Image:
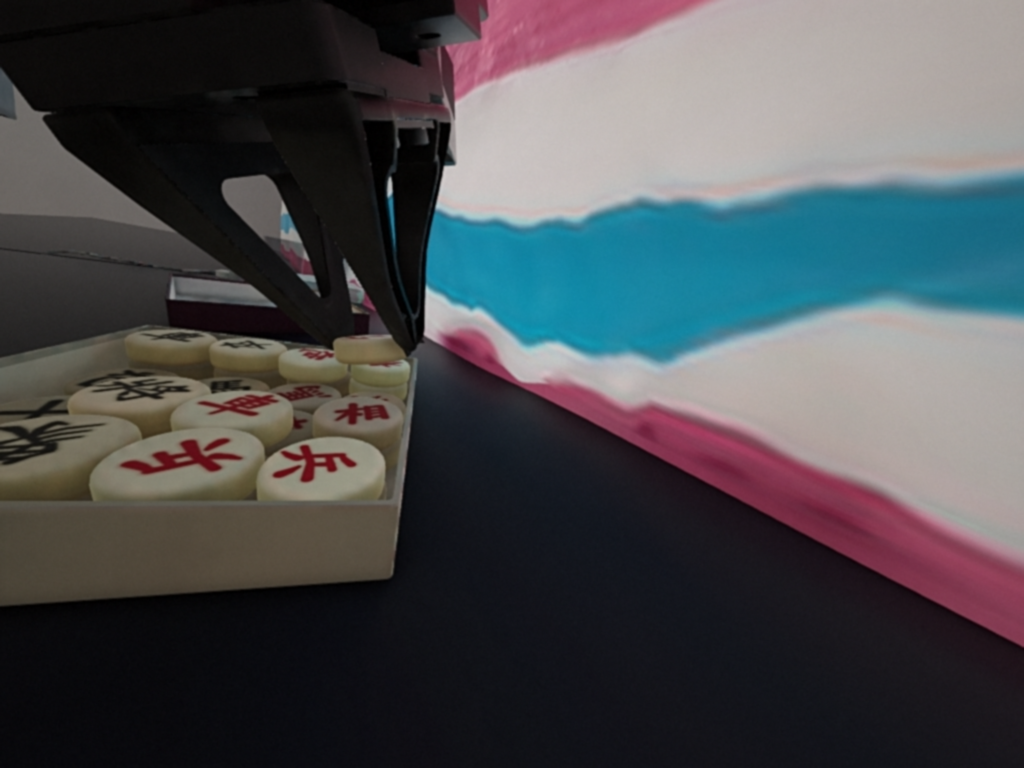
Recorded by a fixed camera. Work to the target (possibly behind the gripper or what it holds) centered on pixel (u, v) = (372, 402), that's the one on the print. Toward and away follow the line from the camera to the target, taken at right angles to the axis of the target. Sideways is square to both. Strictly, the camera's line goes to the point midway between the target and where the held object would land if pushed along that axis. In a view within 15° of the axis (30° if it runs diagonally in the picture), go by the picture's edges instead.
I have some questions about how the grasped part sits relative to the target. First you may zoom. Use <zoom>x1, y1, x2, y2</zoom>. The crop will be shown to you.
<zoom>310, 330, 430, 450</zoom>
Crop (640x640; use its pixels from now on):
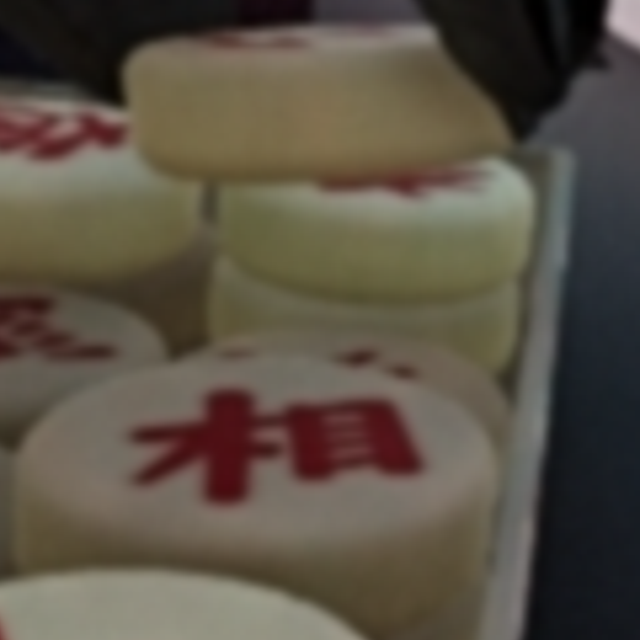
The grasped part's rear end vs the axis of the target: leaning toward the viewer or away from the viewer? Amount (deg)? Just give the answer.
away, 9 degrees
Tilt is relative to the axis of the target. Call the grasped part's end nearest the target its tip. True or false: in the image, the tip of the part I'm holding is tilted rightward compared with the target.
True
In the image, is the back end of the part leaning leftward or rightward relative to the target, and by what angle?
Leftward, 9°
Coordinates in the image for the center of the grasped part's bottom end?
(340, 160)
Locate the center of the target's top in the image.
(334, 386)
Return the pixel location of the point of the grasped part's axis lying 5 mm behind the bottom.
(333, 93)
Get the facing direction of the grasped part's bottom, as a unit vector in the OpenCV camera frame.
[0.01, 0.97, 0.22]
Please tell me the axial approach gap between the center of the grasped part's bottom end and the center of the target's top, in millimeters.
19 mm
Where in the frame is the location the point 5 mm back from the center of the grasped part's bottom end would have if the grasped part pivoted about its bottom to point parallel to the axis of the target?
(345, 96)
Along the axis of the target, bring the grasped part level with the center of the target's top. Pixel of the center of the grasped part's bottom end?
(325, 388)
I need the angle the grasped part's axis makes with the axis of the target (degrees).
13 degrees
